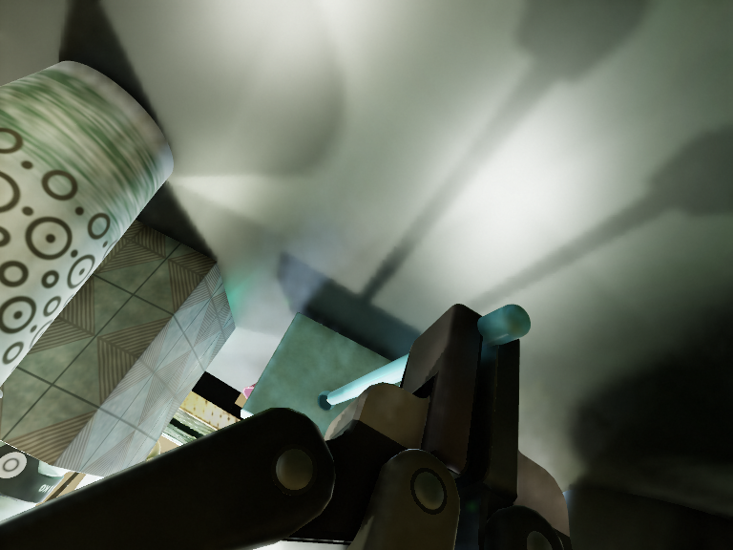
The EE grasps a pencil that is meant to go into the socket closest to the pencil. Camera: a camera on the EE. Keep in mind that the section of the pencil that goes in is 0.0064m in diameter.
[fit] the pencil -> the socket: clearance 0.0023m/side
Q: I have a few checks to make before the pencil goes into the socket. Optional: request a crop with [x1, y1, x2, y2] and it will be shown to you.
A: [270, 340, 370, 440]
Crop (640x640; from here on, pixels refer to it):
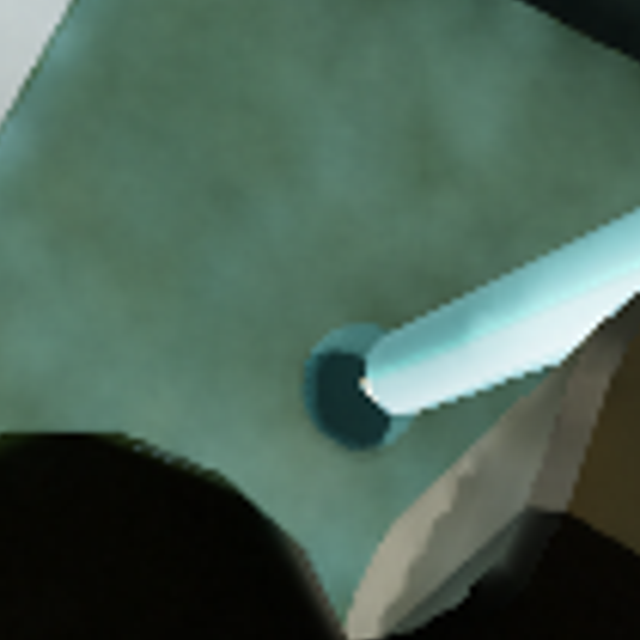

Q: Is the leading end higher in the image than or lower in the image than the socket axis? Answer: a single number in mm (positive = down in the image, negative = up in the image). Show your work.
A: Leading end at (369, 386), socket at (362, 385)
Gap along the axis ≈ 1.1 mm
Pushed straight in, it lands at (367, 388)
Its miss has a component of 2.5 px down in the image
Scale that way ≈ 11.37 px/mm
Offset = 2.5 / 11.37 = 0.2 mm
Answer: 0.2

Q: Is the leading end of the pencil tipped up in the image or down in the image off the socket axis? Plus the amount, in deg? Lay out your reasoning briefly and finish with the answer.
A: Leading end at (369, 386)
50 mm back along its center line: (514, 325)
If it were straight, that would be at (506, 271)
The difference has a component of 52.5 px down in the image
At about 13.81 px/mm, that's 52.5 / 13.81 = 3.8 mm
Its back end leans asin(3.8 / 50) = 4° that way, so its leading end points up in the image
Answer: Up, 4°

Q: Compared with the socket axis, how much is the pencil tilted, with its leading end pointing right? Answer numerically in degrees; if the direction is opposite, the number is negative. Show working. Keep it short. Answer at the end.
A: Leading end at (369, 386)
50 mm back along its center line: (514, 325)
If it were straight, that would be at (506, 271)
The difference has a component of 9.5 px right
At about 13.19 px/mm, that's 9.5 / 13.19 = 0.7 mm
Its back end leans asin(0.7 / 50) = 1° that way, so its leading end points left
Answer: -1

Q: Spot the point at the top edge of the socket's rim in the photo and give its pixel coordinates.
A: (364, 323)

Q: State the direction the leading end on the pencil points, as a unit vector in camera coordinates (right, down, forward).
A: [-0.30, 0.37, 0.88]

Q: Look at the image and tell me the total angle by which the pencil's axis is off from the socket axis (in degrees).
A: 4°
